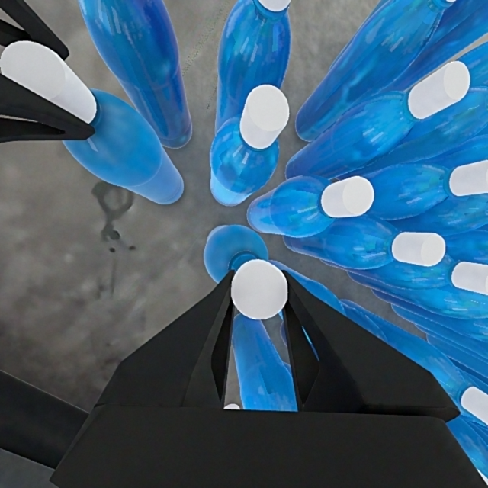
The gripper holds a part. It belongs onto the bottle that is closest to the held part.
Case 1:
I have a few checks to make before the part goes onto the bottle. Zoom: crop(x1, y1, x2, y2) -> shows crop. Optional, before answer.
crop(210, 240, 310, 340)
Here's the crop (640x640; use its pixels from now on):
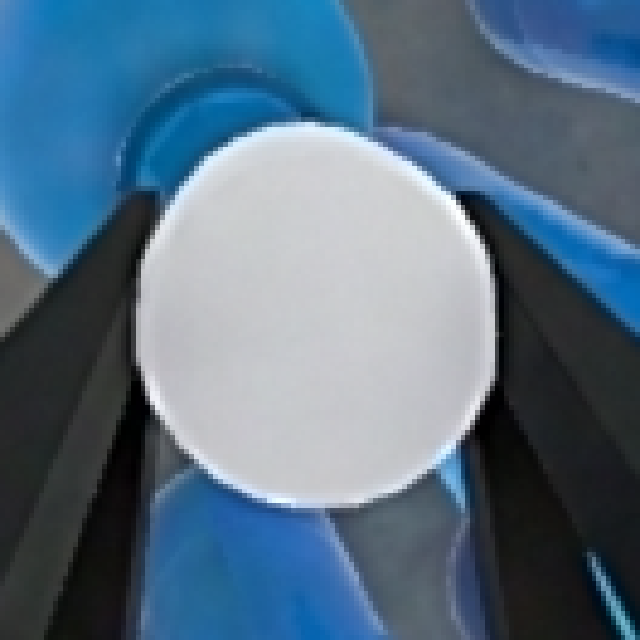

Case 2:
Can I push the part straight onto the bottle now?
No. Tilt the part's rear end 13° to the right and 8° toward the bottom of the picture, pivoting on its leading end. Then guide it straight on.
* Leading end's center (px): (303, 272)
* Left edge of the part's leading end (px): (155, 275)
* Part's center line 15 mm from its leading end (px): (311, 303)
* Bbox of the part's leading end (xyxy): [155, 123, 451, 423]
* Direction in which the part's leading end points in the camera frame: [0.03, 0.04, 1.00]
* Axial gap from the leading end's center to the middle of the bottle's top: 15 mm
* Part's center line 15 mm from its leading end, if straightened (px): (347, 326)
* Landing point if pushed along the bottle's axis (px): (268, 230)
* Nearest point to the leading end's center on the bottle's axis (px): (306, 273)
